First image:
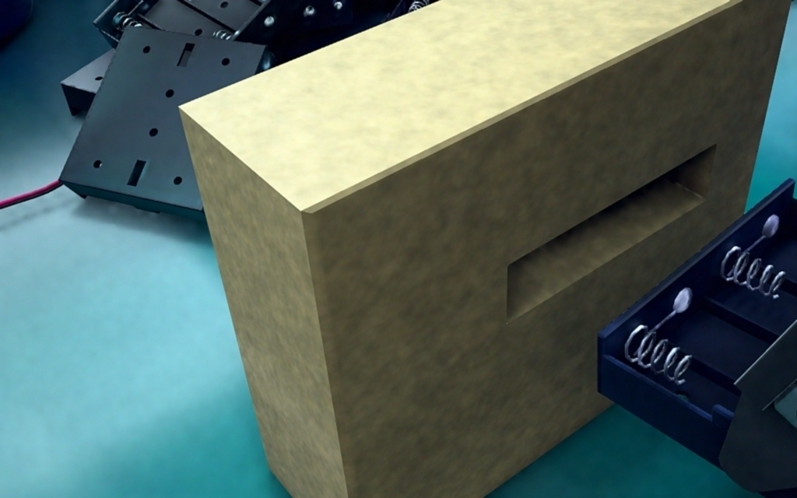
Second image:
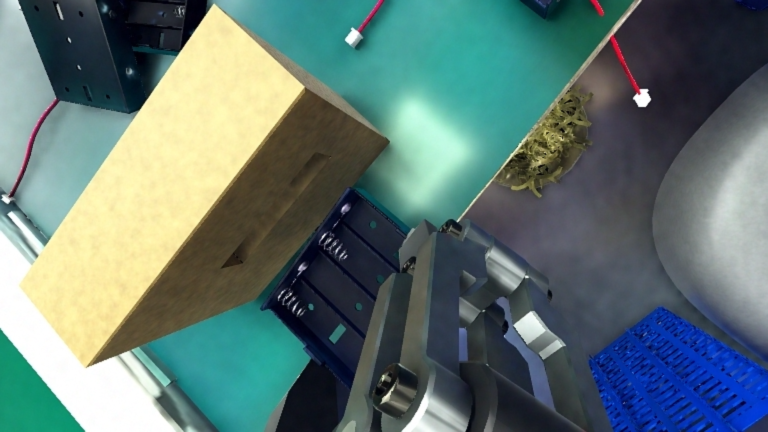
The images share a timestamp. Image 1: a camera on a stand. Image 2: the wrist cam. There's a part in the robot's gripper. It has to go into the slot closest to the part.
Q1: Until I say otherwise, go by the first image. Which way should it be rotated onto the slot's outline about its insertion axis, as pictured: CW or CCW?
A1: CW
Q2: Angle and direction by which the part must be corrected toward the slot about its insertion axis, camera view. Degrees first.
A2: 2.0° clockwise
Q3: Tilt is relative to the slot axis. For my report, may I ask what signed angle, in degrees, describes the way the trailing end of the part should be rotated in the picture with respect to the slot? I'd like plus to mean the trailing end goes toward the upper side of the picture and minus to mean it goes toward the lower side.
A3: -5.7°
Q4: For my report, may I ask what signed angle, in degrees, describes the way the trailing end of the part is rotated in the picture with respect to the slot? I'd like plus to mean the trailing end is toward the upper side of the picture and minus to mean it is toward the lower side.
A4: +5.7°
